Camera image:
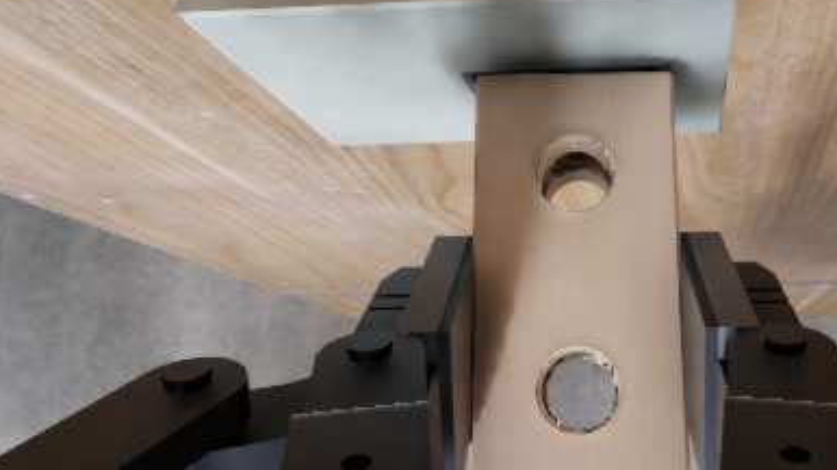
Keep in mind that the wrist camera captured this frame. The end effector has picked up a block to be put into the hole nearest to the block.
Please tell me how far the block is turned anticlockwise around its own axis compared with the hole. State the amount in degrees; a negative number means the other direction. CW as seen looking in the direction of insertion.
-4
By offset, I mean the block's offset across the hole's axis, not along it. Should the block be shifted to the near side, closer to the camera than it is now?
No
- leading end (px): (576, 101)
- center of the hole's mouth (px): (574, 100)
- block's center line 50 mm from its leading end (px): (580, 421)
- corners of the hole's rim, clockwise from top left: (469, 74), (662, 66), (665, 123), (501, 128)
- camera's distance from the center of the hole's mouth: 17.3 cm
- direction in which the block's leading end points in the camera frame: [-0.01, -0.95, 0.32]
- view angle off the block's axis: 73°
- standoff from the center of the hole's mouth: 2.2 mm
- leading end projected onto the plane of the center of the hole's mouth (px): (576, 88)
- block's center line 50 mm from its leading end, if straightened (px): (579, 421)
